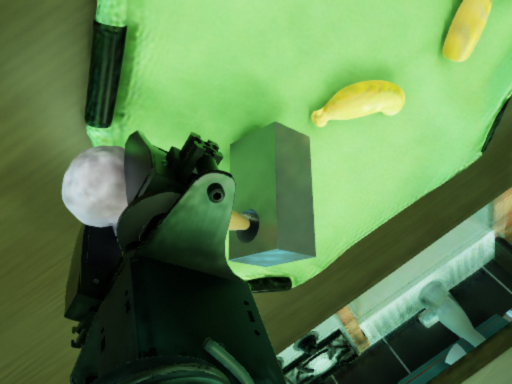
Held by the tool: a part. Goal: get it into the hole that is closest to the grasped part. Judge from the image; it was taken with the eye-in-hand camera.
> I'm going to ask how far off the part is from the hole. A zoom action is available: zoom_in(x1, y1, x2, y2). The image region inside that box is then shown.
zoom_in(200, 170, 300, 270)
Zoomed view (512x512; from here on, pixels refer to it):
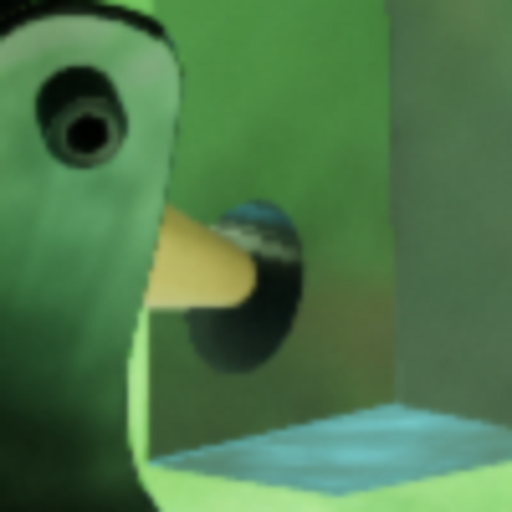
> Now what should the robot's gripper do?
Tilt the part's back end 4° to the near side, pivoting on its leading end. Move the part 3.6 mm to the far side. Then push it straight in.
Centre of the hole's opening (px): (243, 287)
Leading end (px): (248, 281)
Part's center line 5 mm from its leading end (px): (208, 270)
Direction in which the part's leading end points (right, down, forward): [0.78, 0.25, 0.58]
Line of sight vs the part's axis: 54°
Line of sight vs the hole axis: 50°
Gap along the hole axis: 2.5 mm
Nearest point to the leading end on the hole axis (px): (224, 282)
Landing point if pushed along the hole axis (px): (266, 285)
